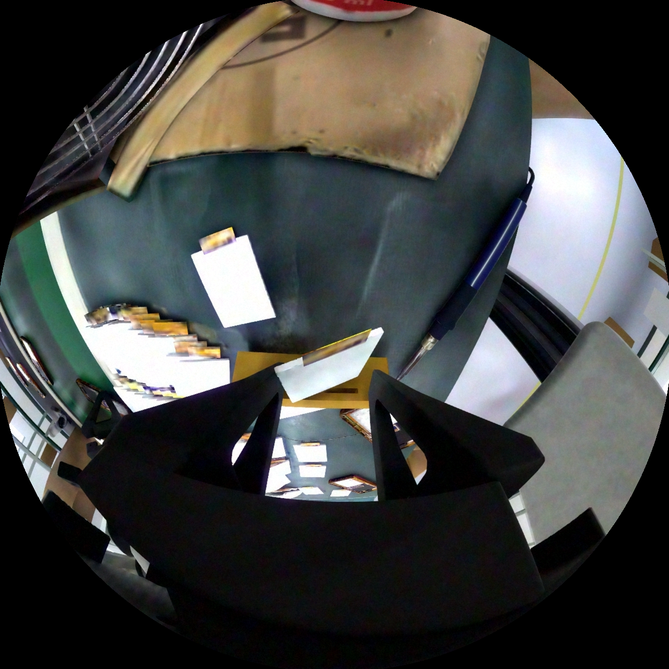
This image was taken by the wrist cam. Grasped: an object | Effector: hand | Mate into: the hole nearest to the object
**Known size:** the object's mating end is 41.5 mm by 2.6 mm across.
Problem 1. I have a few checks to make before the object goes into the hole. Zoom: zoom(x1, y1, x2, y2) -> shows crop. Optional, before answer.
zoom(260, 280, 390, 410)
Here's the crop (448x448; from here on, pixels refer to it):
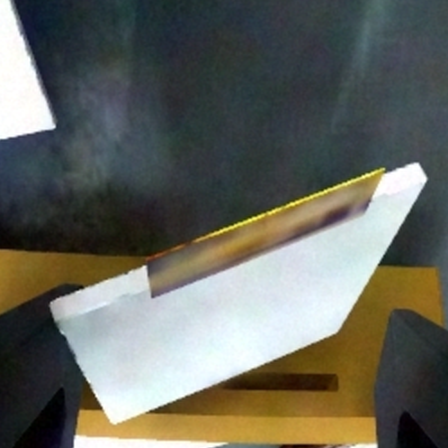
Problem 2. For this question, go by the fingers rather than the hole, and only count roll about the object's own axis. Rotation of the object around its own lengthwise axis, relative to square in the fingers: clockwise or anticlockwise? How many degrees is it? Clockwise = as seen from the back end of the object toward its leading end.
27 degrees anticlockwise
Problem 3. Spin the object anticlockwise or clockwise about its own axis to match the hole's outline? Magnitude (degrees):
24 degrees clockwise
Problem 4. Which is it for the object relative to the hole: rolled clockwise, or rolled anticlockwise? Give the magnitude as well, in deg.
24 degrees anticlockwise
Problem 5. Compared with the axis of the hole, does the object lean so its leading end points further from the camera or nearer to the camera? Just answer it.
Further
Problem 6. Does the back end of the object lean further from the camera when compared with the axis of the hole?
No
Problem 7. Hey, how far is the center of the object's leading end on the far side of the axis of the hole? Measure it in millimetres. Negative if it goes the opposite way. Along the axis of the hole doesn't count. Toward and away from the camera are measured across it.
-1.9
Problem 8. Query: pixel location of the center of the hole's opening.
(222, 380)
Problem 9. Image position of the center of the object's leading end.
(225, 373)
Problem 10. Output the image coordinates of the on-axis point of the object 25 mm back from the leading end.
(234, 332)
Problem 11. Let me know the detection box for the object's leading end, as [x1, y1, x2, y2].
[107, 321, 337, 425]
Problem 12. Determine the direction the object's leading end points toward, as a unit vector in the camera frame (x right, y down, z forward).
[-0.09, 0.44, 0.89]
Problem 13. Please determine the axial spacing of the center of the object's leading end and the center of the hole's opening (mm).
9.6
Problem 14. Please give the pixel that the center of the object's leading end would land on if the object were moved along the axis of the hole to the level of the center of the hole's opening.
(221, 390)
